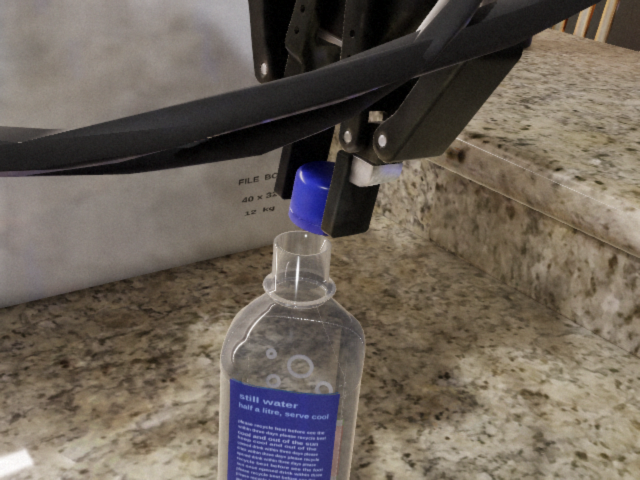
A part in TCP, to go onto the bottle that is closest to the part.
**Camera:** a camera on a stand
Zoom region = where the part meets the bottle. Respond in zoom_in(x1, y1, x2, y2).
zoom_in(210, 140, 380, 310)
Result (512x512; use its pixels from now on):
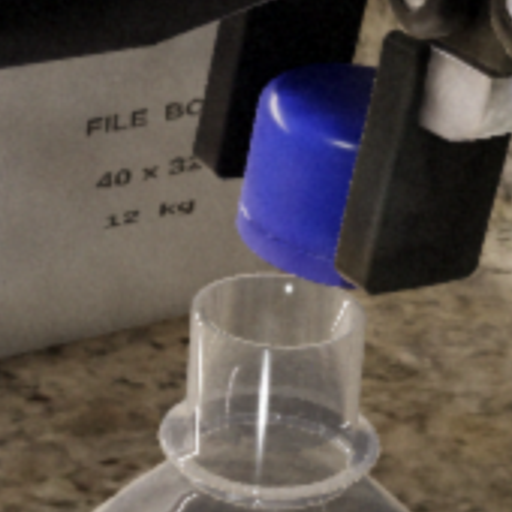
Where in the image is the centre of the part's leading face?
(340, 238)
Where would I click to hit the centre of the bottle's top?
(279, 311)
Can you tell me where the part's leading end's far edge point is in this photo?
(343, 192)
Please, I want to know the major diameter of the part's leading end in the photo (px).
211
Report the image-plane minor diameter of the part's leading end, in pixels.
95
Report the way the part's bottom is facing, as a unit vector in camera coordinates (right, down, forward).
[-0.17, 0.86, 0.47]
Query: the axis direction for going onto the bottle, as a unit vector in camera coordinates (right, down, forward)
[-0.08, 0.90, 0.44]
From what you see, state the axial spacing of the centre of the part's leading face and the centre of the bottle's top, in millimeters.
9.2
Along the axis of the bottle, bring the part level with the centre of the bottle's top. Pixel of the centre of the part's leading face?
(335, 295)
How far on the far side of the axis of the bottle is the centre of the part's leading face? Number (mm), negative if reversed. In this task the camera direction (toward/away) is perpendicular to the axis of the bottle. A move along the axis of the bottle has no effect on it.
6.7
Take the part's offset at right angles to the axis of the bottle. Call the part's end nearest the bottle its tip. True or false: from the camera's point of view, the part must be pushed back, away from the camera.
False
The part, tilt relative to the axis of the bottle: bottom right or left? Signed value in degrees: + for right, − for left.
-5
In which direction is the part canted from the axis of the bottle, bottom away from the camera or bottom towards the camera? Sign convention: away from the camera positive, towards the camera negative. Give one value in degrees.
2
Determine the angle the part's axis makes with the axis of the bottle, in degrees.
6
